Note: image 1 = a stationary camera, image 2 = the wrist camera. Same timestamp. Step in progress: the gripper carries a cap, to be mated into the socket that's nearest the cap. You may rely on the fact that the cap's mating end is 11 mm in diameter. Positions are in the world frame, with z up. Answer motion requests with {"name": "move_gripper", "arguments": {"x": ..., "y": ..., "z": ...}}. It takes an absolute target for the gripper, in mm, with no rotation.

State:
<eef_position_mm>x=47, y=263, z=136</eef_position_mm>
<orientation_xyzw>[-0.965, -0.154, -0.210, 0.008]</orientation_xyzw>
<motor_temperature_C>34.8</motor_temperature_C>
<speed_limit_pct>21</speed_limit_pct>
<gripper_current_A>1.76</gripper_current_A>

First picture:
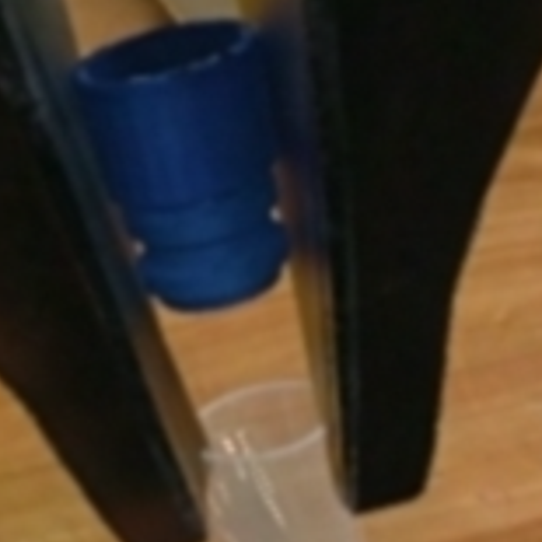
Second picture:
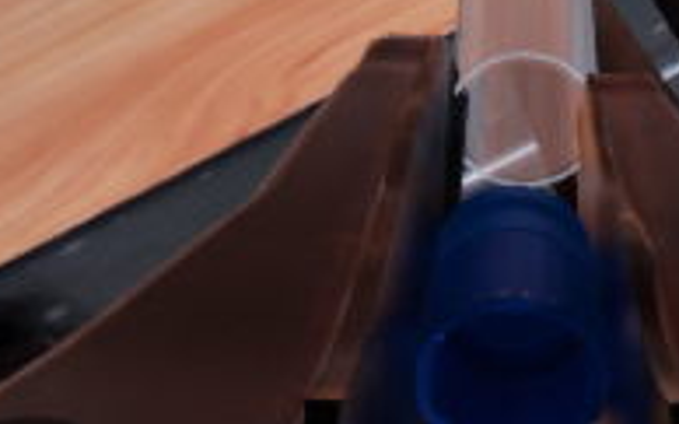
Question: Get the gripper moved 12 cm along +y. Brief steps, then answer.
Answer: Now at x=47, y=263, z=136
Move by x=0, y=120, z=0
x: 47 + 0 = 47
y: 263 + 120 = 383
z: 136 + 0 = 136
So: {"name": "move_gripper", "arguments": {"x": 47, "y": 383, "z": 136}}
